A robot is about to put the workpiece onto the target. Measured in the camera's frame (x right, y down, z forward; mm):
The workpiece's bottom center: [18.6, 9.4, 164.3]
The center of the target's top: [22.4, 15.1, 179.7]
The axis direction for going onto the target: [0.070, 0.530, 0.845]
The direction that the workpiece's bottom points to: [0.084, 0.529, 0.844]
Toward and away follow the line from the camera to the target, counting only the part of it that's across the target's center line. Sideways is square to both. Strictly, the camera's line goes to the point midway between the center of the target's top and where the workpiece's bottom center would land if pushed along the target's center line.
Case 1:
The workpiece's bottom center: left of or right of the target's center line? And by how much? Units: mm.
2 mm left
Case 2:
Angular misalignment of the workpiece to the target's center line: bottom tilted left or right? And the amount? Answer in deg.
1° right
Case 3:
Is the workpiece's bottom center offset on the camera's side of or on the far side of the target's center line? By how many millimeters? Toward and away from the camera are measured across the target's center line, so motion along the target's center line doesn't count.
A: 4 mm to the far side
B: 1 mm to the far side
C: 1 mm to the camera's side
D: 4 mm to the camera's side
D
